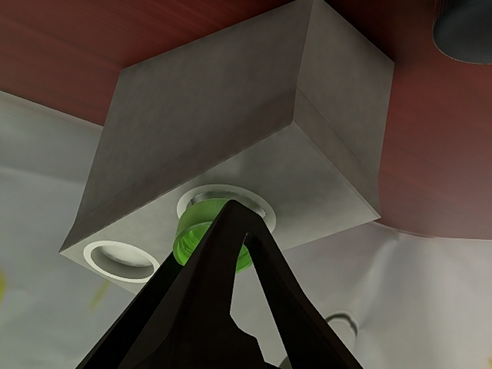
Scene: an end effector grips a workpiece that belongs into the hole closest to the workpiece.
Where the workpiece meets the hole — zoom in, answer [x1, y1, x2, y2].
[130, 100, 310, 280]
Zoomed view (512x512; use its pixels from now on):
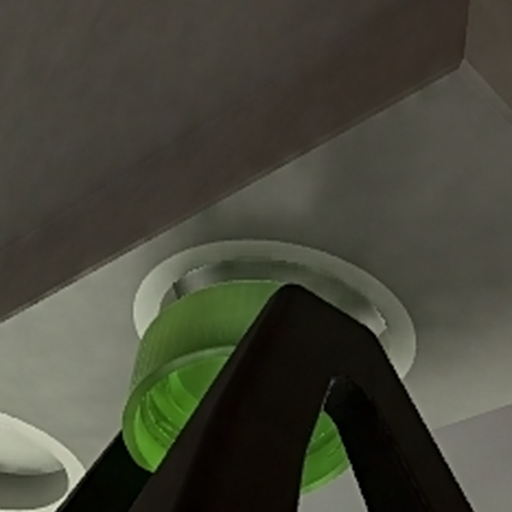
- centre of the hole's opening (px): (272,335)
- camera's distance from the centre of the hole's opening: 15.1 cm
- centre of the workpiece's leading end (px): (251,356)
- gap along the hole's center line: 4.0 mm

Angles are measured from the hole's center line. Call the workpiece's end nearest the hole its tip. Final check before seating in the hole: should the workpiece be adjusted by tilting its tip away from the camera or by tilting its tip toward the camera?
It should be adjusted by tilting its tip 8.9° toward the camera.

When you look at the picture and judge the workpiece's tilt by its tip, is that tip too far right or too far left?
The tip is too far left.
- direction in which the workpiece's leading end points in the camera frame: [-0.02, -0.65, 0.76]

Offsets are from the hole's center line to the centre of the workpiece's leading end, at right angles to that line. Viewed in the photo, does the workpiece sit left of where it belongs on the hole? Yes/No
Yes
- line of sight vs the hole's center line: 53.9 deg
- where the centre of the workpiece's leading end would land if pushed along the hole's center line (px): (256,332)
